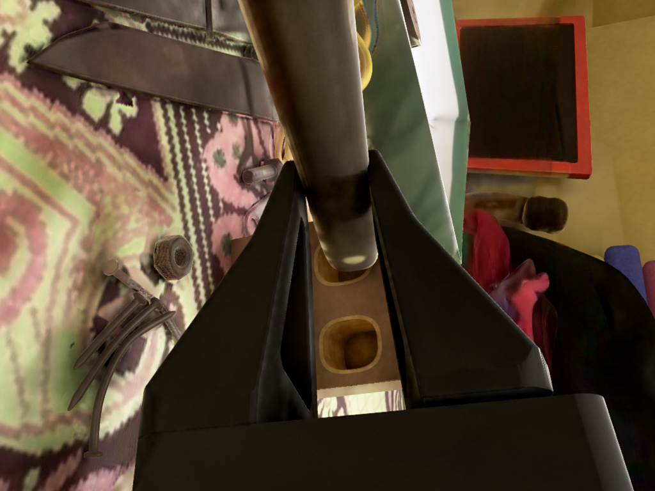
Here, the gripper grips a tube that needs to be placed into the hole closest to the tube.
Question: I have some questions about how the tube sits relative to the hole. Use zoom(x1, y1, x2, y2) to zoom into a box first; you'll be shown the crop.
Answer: zoom(210, 100, 450, 340)
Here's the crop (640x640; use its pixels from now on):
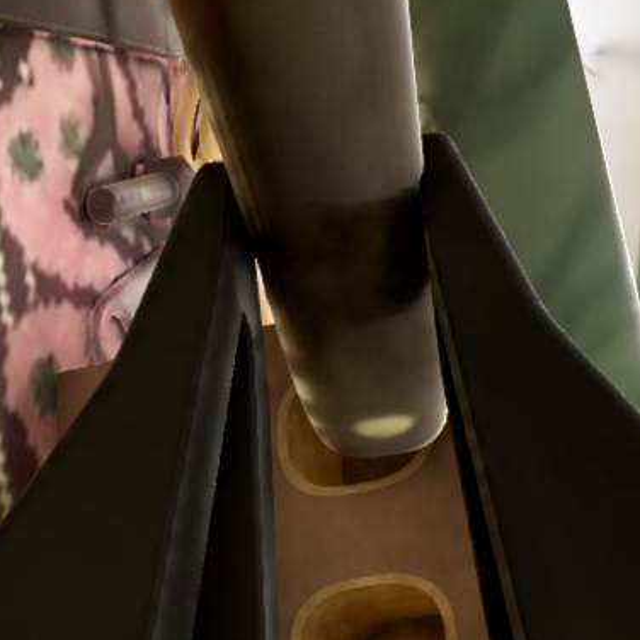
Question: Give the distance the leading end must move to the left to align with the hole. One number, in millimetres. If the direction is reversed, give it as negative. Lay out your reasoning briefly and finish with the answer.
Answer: Leading end at [379, 405], hole at [353, 424]
Gap along the axis ≈ 2.9 mm
Pushed straight in, it lands at [386, 411]
Its miss has a component of 33.4 px to the right
Scale that way ≈ 6.83 px/mm
Offset = 33.4 / 6.83 = 4.9 mm
Final answer: 4.9
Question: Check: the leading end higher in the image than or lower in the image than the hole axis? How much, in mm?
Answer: 1.2 mm higher
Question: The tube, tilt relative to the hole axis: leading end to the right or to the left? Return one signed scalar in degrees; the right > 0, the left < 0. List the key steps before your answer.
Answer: Leading end at [379, 405]
50 mm back along its center line: [344, 244]
If it were straight, that would be at [223, 261]
The difference has a component of 116.0 px to the right
At about 8.82 px/mm, that's 116.0 / 8.82 = 13.2 mm
Its tail end leans asin(13.2 / 50) = 15° that way, so its leading end points to the left
Final answer: -15
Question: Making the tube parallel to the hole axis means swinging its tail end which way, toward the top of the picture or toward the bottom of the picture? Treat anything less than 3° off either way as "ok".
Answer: ok
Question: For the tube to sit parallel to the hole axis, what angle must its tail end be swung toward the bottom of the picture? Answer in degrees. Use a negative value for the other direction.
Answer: 0
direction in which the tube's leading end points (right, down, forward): [0.12, 0.35, 0.93]
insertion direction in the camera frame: [0.37, 0.32, 0.87]
